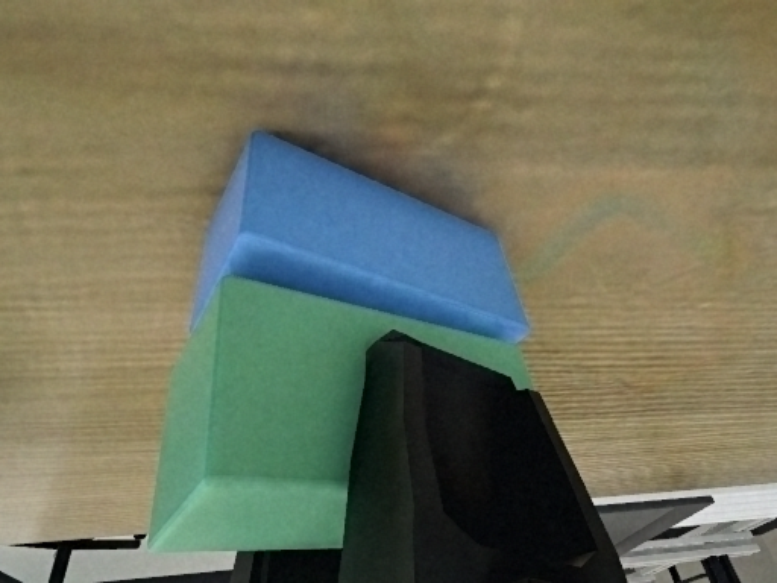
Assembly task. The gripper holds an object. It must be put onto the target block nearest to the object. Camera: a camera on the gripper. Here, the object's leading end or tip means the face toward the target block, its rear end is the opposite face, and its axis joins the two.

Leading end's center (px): [354, 356]
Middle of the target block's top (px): [369, 336]
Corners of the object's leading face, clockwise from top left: [222, 269], [520, 342], [433, 408], [170, 371]
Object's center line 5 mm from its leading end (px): [357, 380]
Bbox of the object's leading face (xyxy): [170, 269, 520, 408]
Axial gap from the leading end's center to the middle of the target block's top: 4.1 mm
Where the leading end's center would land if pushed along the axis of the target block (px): [353, 338]
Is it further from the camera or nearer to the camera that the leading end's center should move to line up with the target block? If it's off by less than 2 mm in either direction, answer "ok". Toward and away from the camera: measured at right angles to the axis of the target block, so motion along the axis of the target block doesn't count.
ok
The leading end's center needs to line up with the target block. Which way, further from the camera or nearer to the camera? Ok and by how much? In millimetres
Nearer, 0.3 mm
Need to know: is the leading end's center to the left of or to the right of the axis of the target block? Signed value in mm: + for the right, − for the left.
-3.1
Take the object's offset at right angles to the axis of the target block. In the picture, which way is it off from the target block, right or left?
left
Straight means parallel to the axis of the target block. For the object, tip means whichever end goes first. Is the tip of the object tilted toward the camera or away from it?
toward
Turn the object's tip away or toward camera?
away
